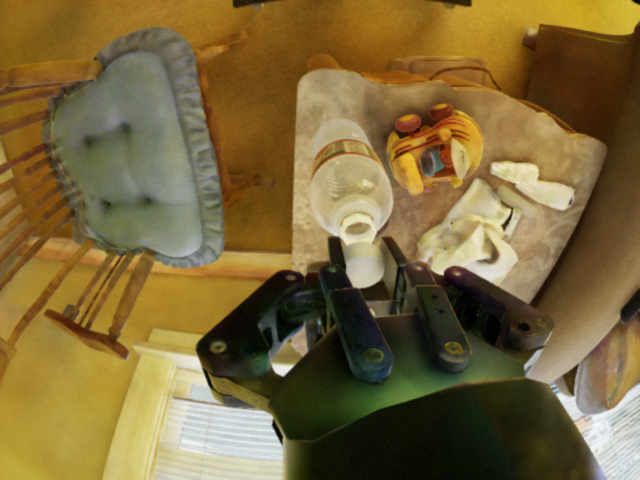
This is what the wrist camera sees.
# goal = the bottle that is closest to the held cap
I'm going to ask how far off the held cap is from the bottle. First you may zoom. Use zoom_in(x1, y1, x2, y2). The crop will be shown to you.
zoom_in(330, 180, 430, 280)
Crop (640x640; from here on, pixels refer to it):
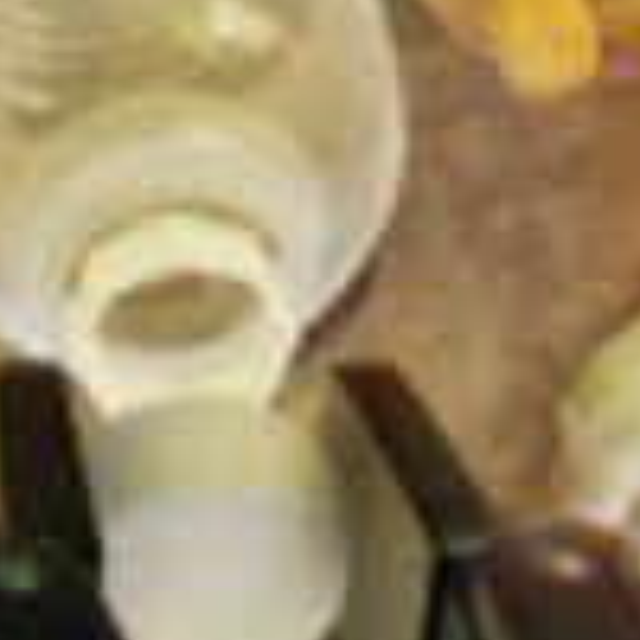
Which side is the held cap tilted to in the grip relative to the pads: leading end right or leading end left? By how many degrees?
right, 1°
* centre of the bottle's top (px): [185, 349]
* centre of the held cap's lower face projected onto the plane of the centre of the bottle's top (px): [169, 397]
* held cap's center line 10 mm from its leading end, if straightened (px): [201, 588]
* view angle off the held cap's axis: 40°
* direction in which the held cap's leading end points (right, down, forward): [-0.02, -0.58, 0.82]
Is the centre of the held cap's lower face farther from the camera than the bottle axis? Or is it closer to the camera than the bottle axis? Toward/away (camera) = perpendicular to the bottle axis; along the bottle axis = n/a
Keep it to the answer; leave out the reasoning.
farther
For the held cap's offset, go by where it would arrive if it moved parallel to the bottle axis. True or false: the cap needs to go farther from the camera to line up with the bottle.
False
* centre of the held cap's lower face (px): [189, 515]
